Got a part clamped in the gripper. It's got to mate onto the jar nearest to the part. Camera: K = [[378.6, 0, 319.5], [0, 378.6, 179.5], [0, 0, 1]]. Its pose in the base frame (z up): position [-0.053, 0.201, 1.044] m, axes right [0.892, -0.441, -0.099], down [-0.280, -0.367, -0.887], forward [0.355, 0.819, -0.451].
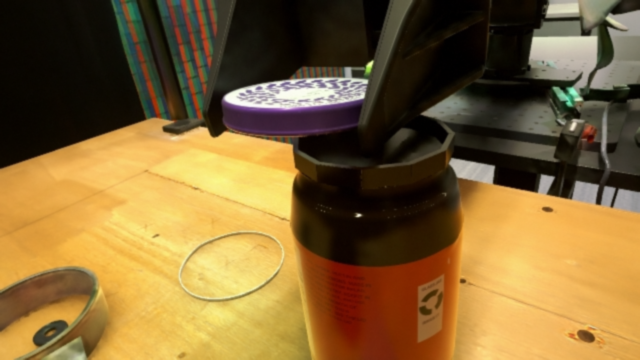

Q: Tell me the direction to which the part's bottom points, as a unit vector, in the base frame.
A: [-0.06, -0.04, -1.00]
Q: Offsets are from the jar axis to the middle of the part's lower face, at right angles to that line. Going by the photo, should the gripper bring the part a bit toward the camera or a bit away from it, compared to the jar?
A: A bit toward the camera, 13.5 mm.
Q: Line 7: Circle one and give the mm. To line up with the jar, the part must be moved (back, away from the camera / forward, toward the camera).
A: Forward, toward the camera, 13.5 mm
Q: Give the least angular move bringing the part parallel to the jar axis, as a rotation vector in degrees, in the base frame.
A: [2, -4, 0]
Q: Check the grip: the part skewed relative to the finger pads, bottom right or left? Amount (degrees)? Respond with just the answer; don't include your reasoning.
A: 0°
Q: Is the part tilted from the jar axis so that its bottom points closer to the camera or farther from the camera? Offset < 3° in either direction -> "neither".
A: Closer
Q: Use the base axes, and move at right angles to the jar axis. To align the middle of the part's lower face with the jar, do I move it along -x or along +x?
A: +x
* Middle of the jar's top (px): [370, 134]
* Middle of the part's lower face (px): [306, 113]
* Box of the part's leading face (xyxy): [223, 96, 390, 137]
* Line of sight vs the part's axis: 77°
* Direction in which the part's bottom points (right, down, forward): [0.06, 0.92, 0.39]
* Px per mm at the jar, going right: 2.7
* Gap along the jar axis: 6.5 mm
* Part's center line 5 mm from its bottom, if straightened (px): [305, 101]
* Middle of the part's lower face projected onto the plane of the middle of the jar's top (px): [308, 128]
